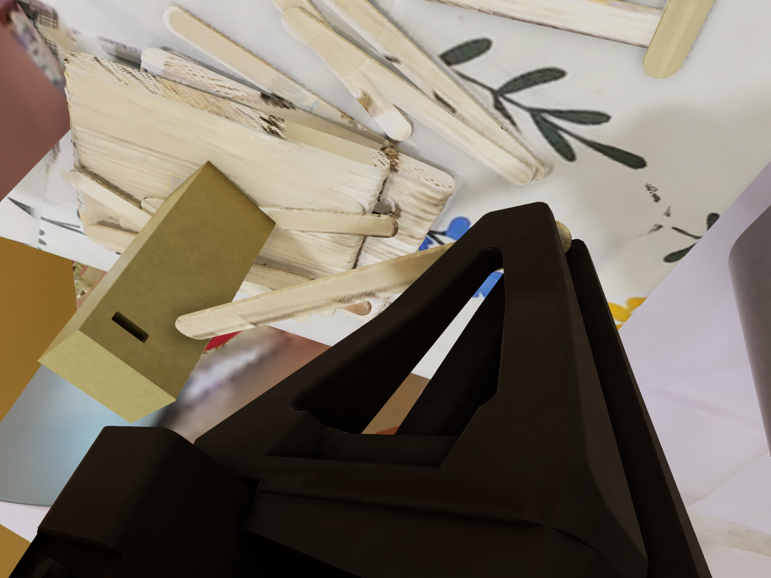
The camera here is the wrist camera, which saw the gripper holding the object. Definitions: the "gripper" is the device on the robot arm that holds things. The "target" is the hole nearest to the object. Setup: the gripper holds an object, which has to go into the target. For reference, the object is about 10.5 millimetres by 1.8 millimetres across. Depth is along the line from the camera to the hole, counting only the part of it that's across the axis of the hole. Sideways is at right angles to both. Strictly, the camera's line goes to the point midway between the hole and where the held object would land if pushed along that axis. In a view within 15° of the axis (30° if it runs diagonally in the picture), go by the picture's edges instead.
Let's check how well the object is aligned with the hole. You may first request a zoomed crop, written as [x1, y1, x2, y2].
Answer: [90, 210, 330, 450]
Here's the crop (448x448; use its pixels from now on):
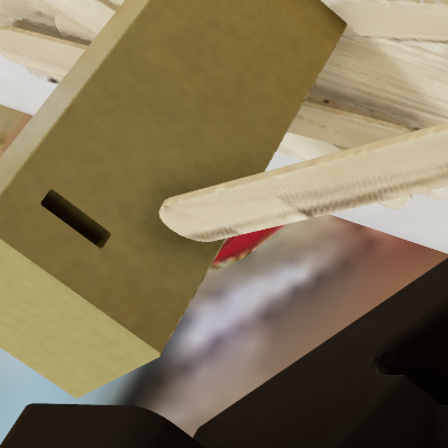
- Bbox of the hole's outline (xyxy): [39, 188, 111, 249]
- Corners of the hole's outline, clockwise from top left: (51, 188), (111, 233), (101, 249), (39, 203)

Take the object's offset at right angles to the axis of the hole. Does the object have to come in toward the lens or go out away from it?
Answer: in

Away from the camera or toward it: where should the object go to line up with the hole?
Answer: Toward it
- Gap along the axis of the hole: 11.5 mm

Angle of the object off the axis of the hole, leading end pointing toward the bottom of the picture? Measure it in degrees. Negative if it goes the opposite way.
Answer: -12

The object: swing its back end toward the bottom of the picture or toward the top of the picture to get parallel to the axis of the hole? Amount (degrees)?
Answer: Up, 12°
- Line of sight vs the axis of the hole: 33°

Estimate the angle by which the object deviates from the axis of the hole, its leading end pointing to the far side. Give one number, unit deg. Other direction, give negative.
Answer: 0

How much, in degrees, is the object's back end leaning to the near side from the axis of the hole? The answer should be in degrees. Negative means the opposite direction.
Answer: 0
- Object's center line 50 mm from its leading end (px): (399, 167)
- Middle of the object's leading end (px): (171, 224)
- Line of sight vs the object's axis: 39°

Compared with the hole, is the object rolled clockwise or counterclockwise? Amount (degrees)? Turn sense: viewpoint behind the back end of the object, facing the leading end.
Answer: Counterclockwise, 8°

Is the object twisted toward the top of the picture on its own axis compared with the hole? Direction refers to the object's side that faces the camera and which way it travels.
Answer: No

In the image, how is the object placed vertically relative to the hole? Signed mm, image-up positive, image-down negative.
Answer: -9.2 mm

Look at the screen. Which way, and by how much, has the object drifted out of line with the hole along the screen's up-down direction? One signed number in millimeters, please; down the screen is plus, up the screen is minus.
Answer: +9.2 mm
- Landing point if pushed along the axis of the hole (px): (136, 246)
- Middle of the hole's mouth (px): (76, 219)
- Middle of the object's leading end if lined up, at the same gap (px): (111, 195)
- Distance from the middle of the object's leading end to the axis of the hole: 11.0 mm
